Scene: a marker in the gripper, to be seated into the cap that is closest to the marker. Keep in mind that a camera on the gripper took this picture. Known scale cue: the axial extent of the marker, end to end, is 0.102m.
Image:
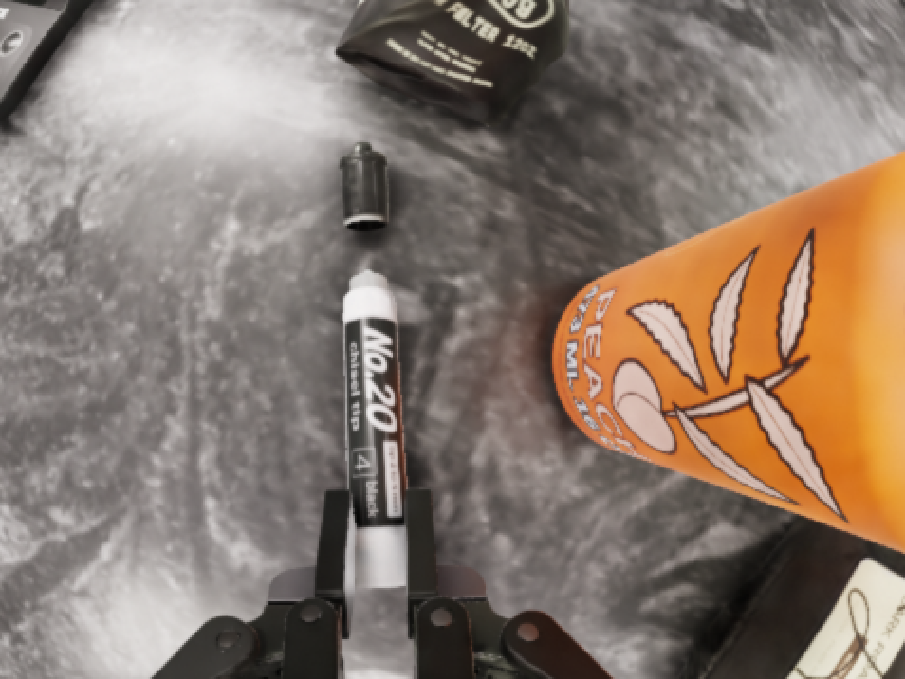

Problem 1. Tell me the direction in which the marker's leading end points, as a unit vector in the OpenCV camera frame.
[-0.05, -0.98, 0.21]

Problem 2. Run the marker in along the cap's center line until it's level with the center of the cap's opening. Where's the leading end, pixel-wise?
[365, 226]

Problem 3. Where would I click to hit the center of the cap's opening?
[366, 225]

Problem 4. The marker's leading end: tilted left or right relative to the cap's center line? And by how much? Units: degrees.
1° right

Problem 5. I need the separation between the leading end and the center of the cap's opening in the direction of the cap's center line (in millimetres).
15.9

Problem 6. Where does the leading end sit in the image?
[368, 270]

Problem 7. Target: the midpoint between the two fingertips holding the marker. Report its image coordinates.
[378, 515]

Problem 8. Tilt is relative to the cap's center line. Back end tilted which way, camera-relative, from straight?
Toward the camera.

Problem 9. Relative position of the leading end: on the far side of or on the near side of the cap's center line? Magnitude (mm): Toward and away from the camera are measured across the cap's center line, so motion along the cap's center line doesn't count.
Can't tell exactly from this view: probably between 6.0 mm to the near side and 5.0 mm to the far side. I'd look again from closer, or from another side.

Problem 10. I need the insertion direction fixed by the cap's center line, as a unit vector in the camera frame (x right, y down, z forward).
[-0.05, -0.99, -0.09]

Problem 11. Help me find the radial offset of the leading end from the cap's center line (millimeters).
0.2

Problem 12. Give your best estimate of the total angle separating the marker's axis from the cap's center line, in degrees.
17
